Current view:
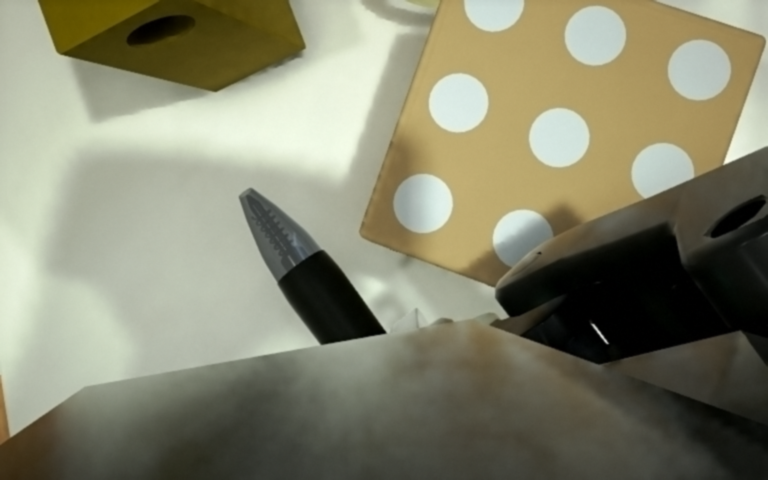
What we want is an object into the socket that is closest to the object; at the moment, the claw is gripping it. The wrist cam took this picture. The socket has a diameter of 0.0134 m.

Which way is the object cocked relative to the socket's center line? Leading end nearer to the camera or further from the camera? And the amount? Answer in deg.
Further, 6°
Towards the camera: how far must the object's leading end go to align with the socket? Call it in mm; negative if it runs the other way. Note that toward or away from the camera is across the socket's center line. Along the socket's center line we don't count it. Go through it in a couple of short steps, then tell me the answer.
Leading end at x=245, y=192, socket at x=161, y=31
Gap along the axis ≈ 34.1 mm
Pushed straight in, it lands at x=183, y=28
Its miss has a component of 3.4 px further from the camera
Scale that way ≈ 1.92 px/mm
Offset = 3.4 / 1.92 = 1.8 mm
=> 1.8
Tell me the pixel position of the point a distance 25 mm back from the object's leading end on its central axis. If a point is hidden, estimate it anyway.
x=323, y=297
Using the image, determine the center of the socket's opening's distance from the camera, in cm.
17.8 cm
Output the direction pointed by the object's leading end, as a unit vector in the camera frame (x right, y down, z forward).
[-0.60, -0.79, 0.12]
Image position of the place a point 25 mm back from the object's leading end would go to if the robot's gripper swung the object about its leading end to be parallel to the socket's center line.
x=291, y=316
